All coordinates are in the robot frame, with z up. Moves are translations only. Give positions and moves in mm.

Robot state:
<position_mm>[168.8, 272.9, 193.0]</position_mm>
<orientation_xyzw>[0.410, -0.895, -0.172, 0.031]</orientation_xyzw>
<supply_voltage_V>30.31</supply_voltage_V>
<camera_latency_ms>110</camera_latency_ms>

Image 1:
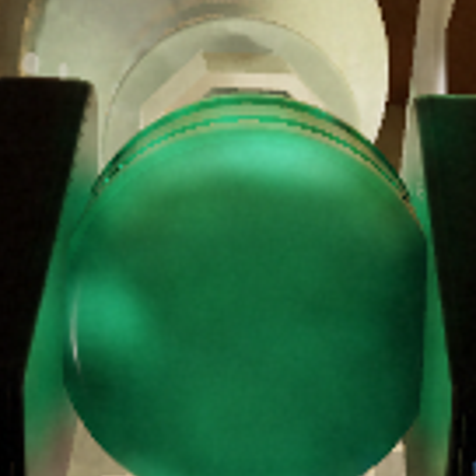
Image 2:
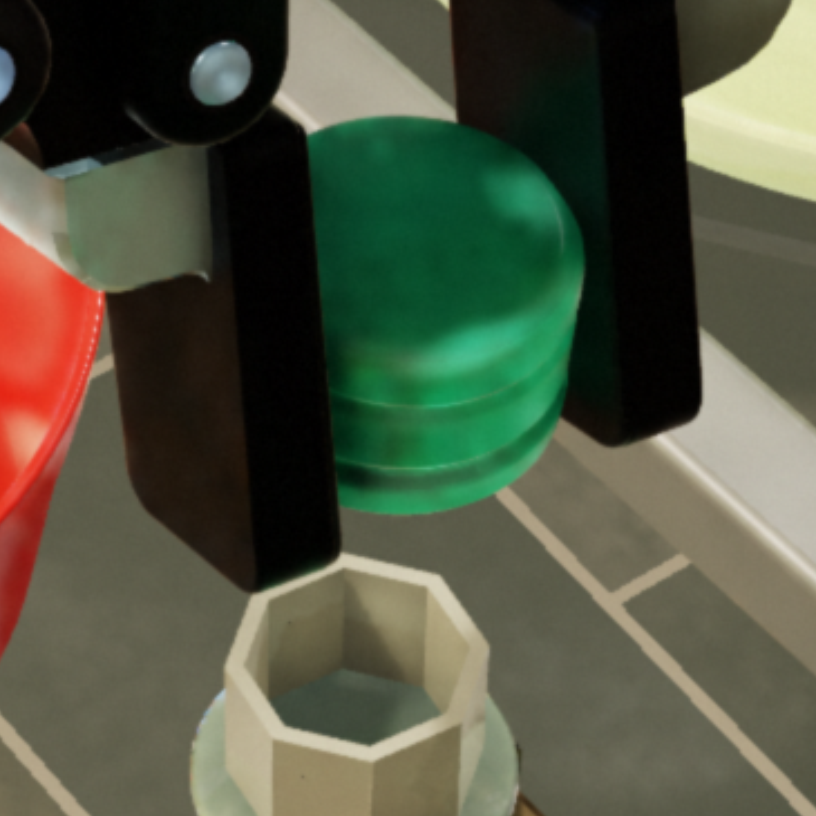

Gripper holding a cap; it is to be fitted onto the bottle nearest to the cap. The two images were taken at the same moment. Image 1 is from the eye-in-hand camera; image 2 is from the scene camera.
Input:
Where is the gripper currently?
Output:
[168.8, 272.9, 193.0]
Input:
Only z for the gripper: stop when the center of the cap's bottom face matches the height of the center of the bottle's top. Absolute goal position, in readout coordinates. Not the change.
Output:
[168.8, 272.9, 161.5]
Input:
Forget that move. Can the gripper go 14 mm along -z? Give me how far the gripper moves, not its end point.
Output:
[0.0, 0.0, -14.0]
